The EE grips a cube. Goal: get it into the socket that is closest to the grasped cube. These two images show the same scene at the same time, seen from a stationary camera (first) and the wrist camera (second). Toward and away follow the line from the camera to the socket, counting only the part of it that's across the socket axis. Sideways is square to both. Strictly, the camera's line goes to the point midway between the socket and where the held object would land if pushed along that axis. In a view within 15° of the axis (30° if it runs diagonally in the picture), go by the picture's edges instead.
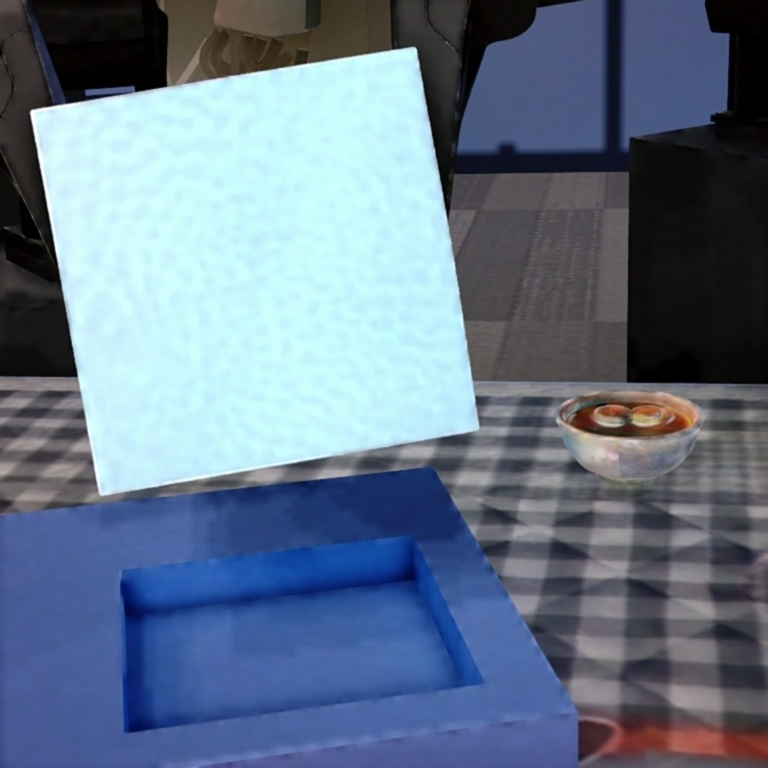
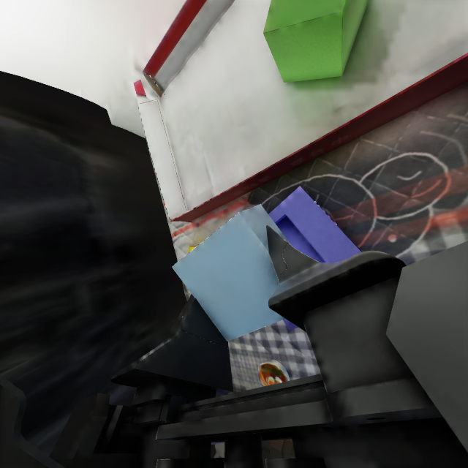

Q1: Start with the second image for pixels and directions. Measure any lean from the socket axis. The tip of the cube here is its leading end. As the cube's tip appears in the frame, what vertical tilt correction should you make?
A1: Tip tilted down
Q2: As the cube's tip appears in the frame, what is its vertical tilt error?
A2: Tip tilted up
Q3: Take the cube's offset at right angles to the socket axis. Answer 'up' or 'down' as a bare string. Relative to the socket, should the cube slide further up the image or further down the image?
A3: down
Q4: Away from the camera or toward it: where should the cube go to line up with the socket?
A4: Toward it
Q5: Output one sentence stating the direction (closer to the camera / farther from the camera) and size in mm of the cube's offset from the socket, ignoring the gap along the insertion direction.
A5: The cube is 5 mm farther from the camera.
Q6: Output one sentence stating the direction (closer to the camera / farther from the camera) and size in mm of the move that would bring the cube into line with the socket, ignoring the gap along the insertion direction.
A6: Move it 5 mm closer to the camera.
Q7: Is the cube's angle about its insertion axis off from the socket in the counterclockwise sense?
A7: No.
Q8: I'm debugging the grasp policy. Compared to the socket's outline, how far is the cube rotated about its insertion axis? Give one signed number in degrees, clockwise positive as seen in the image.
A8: 5°
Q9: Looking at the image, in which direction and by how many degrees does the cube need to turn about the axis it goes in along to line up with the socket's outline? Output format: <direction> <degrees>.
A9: counterclockwise 5
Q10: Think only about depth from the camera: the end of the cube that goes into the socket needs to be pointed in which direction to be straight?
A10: Toward the camera
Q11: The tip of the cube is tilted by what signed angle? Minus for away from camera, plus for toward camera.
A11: -7°
